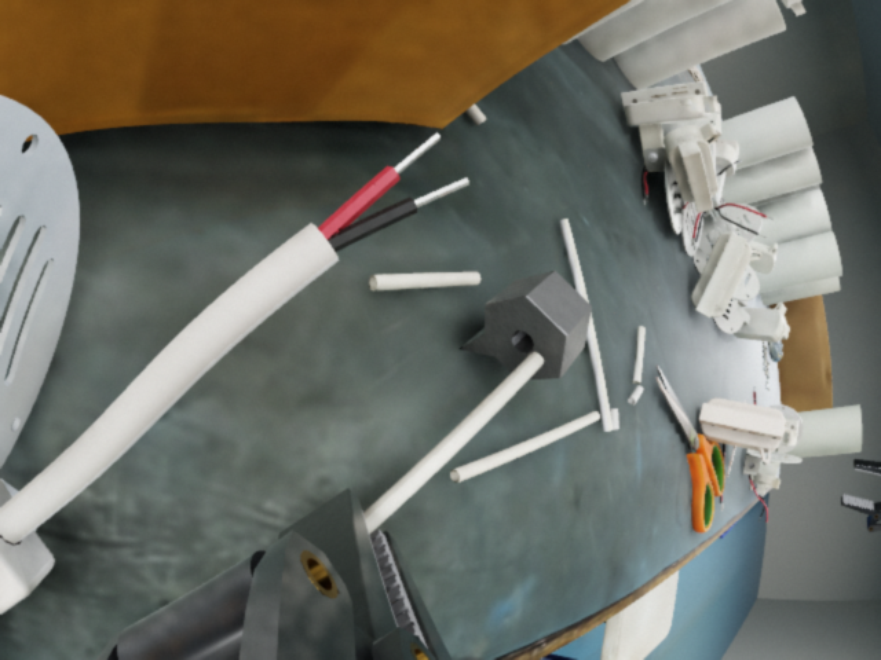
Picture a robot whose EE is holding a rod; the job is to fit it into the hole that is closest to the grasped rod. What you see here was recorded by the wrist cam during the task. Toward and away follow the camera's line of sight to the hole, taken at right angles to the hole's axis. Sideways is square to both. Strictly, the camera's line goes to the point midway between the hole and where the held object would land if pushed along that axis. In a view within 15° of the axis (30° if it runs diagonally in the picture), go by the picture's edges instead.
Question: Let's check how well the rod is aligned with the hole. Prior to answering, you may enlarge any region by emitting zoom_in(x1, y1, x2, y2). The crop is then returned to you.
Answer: zoom_in(470, 290, 610, 430)
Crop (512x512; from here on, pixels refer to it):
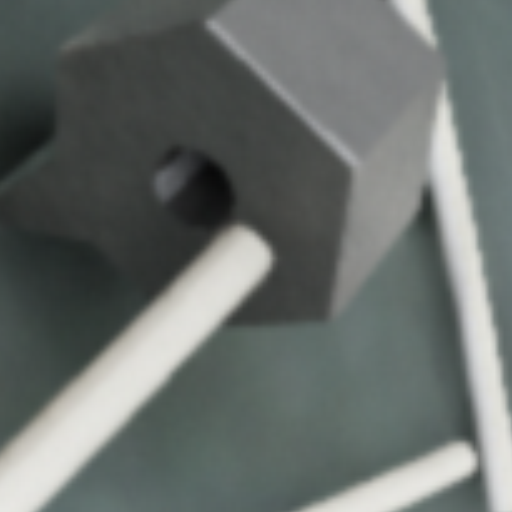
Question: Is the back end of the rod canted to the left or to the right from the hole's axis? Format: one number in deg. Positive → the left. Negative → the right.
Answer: +1
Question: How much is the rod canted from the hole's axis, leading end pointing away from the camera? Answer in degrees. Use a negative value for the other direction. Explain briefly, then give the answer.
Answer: Leading end at x=247, y=248
20 mm back along its center line: x=106, y=394
If it were straight, that would be at x=128, y=379
The difference has a component of 29.8 px further from the camera
At about 7.68 px/mm, that's 29.8 / 7.68 = 3.9 mm
Its back end leans asin(3.9 / 20) = 11° that way, so its leading end points nearer to the camera
=> -11
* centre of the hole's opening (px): x=193, y=188
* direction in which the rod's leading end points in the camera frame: [0.69, -0.56, 0.46]
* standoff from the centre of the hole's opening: 1.4 mm
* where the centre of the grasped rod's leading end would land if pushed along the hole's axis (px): x=255, y=240
